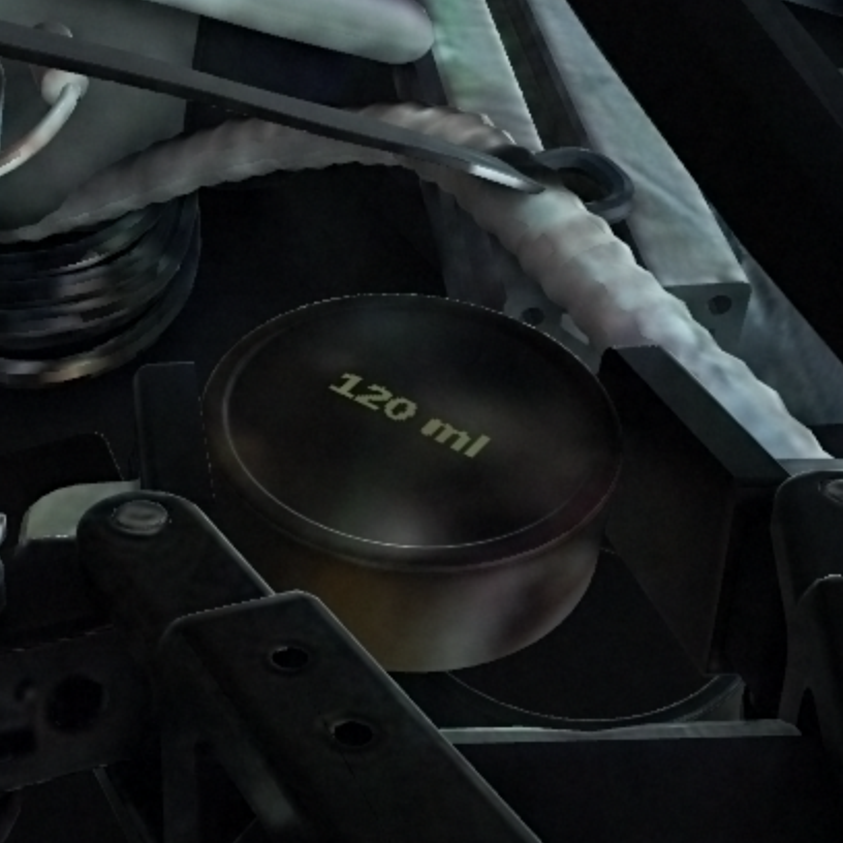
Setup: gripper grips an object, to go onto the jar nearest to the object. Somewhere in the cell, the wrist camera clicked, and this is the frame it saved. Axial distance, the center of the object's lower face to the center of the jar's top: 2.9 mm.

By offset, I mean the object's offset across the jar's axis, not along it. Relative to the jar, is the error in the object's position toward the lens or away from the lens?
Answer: Away from the lens
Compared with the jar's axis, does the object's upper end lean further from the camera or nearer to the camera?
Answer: Further
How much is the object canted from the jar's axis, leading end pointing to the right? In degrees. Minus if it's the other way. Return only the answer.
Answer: -4
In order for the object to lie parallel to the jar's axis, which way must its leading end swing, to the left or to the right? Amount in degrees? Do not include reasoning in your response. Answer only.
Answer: 4° right
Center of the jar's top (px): x=564, y=568
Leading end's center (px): x=393, y=516
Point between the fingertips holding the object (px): x=391, y=418
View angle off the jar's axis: 43°
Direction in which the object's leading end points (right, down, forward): [0.03, 0.79, 0.61]
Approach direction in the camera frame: [0.11, 0.77, 0.63]
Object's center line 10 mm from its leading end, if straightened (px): x=395, y=456
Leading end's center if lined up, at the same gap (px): x=567, y=551
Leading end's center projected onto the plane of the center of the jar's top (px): x=393, y=532
